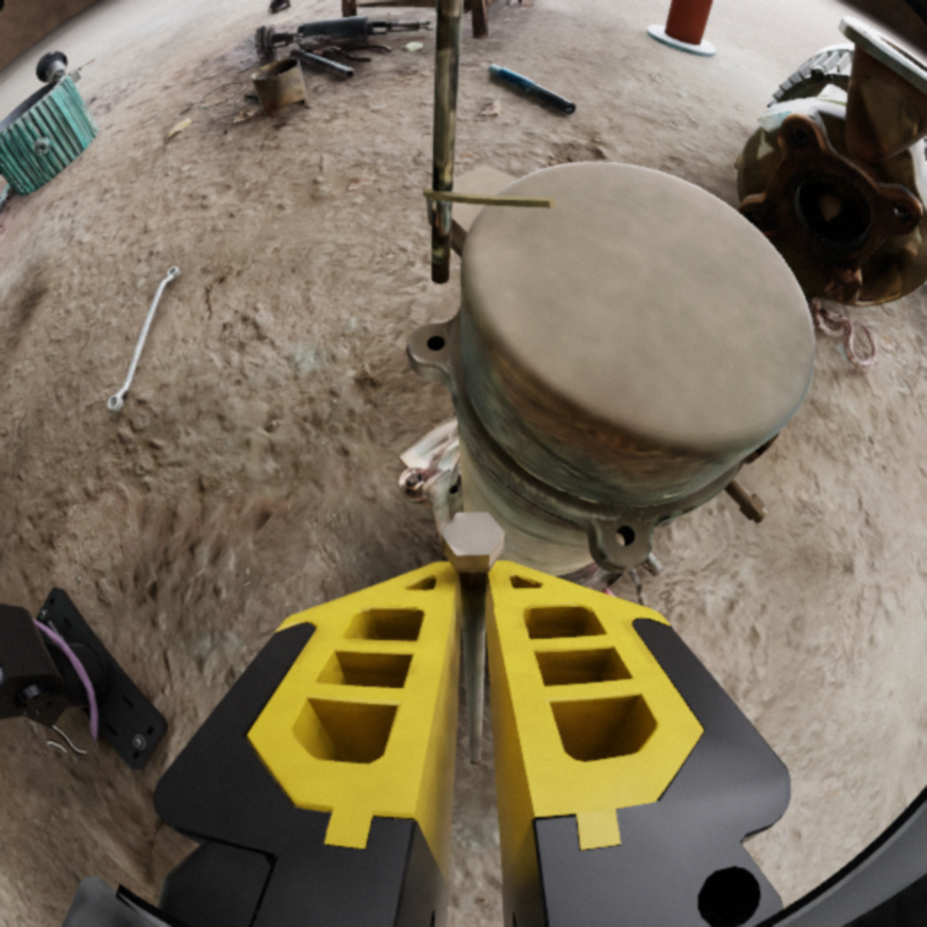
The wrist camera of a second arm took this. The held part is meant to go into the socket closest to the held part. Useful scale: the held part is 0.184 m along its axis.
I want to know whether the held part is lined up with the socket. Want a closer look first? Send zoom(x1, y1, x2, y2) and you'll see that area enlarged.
zoom(350, 180, 550, 380)
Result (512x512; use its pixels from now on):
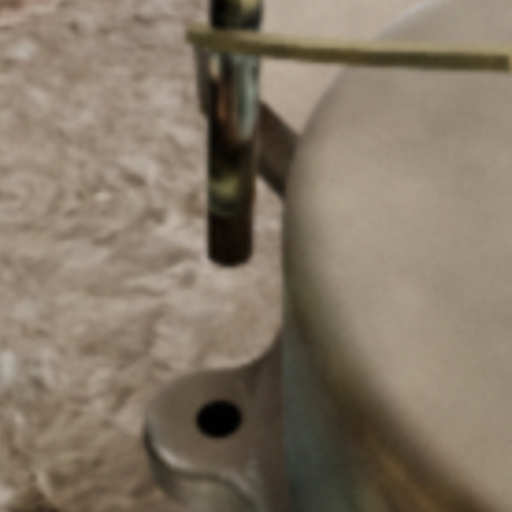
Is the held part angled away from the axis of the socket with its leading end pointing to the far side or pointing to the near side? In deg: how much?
near side, 10 deg
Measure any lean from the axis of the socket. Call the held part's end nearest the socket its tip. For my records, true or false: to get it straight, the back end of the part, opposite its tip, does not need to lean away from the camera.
True
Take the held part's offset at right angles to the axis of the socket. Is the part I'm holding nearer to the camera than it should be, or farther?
It's farther than it should be.
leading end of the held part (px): (229, 256)
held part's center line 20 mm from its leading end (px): (233, 108)
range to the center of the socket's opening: 15.6 cm
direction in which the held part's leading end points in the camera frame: [-0.05, 0.50, 0.87]
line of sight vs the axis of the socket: 34 deg
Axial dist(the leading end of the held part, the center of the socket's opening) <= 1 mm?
no
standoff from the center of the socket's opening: 24 mm
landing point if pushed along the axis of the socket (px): (241, 378)
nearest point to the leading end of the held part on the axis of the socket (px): (203, 299)
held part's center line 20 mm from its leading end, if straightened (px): (217, 128)
